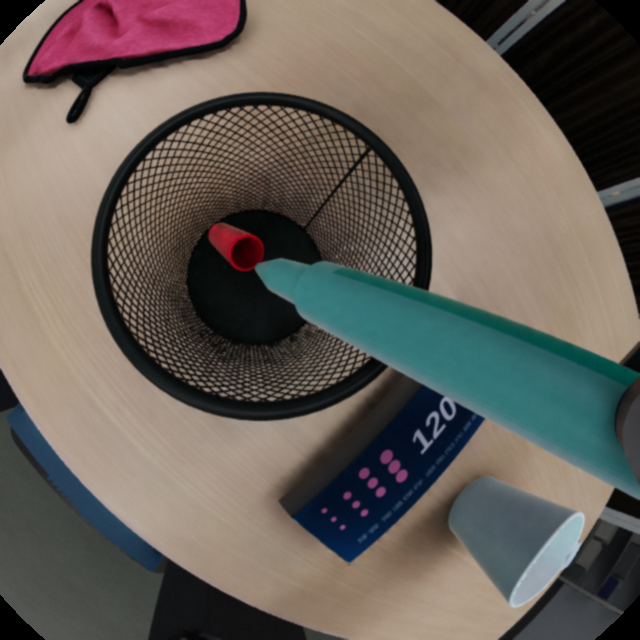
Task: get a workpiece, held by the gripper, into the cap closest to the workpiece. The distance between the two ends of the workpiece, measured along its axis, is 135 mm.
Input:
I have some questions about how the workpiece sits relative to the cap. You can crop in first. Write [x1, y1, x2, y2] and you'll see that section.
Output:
[160, 190, 300, 330]
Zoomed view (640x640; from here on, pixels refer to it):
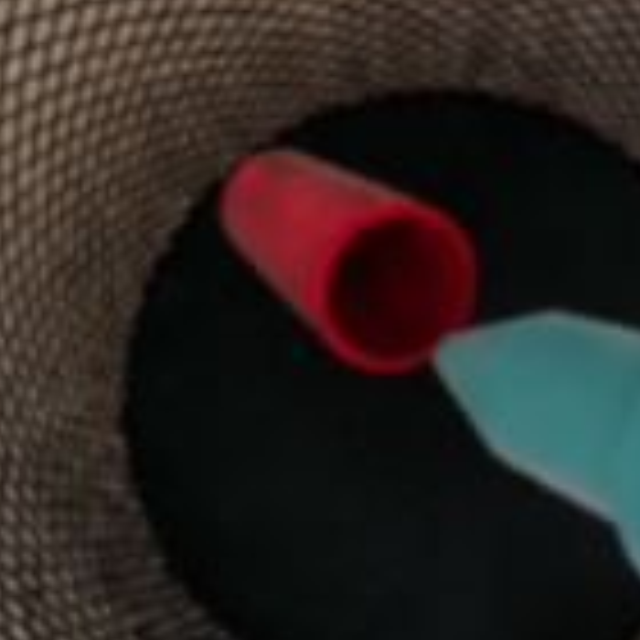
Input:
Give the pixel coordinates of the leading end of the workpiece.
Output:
(449, 354)
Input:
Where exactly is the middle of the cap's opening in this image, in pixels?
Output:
(397, 289)
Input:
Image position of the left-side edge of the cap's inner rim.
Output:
(327, 305)
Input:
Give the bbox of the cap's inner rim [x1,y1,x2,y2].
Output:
[328, 217, 465, 359]
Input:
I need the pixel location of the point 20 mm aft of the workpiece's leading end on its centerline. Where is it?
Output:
(585, 407)
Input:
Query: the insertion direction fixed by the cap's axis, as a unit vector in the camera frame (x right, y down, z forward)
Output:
[-0.56, -0.43, 0.71]
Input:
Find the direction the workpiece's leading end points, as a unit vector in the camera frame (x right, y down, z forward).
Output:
[-0.61, -0.32, 0.72]
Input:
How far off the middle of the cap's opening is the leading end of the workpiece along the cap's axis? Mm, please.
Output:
24 mm
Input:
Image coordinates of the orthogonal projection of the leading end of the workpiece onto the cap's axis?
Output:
(503, 362)
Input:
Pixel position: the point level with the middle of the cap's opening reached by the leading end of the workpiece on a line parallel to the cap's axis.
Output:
(351, 281)
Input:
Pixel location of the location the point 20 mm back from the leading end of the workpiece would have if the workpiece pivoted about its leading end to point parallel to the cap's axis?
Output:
(569, 443)
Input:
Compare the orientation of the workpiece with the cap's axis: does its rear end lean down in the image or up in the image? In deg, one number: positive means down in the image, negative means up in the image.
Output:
-6.0
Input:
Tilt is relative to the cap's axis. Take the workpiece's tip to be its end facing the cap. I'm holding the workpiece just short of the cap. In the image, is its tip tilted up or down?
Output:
Down
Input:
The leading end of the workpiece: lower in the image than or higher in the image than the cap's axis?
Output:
higher
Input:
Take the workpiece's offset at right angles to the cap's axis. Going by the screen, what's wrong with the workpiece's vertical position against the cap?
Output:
It's high
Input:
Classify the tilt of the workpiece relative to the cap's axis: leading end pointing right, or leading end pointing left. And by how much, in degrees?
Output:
left, 4.1°
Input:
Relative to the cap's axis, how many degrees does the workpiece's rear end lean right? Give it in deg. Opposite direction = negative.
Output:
+4.1
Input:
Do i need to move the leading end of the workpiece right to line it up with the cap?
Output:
yes
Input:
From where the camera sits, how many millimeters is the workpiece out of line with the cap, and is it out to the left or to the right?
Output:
4 mm, to the left
